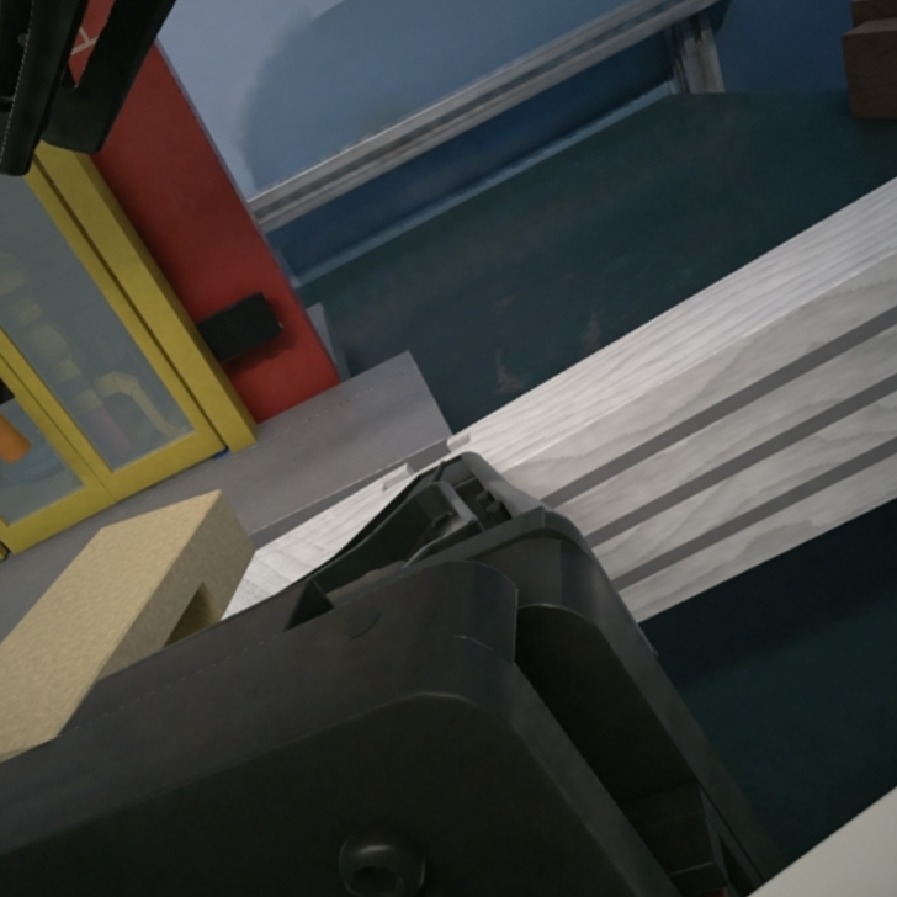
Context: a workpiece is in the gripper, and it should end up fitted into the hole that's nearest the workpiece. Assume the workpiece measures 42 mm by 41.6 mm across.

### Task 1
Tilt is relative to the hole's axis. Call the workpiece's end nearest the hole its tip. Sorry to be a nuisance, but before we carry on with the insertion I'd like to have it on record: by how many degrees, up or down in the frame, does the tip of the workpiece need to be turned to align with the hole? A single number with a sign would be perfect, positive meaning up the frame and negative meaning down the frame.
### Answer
+12°
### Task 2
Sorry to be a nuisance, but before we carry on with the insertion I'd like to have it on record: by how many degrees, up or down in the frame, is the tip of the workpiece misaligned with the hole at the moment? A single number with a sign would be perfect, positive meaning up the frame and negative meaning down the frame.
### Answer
-12°
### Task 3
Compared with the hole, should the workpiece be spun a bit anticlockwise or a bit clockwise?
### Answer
anticlockwise
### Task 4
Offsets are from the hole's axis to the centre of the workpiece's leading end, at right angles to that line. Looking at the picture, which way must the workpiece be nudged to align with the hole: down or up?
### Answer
Down
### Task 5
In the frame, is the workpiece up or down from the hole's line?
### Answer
It's up from the line in the frame.
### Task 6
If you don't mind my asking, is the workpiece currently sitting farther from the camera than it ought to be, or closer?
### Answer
closer
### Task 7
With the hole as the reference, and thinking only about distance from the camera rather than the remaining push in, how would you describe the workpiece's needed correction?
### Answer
Further from the camera
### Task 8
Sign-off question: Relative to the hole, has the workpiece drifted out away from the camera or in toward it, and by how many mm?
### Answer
In toward the camera, 10.1 mm
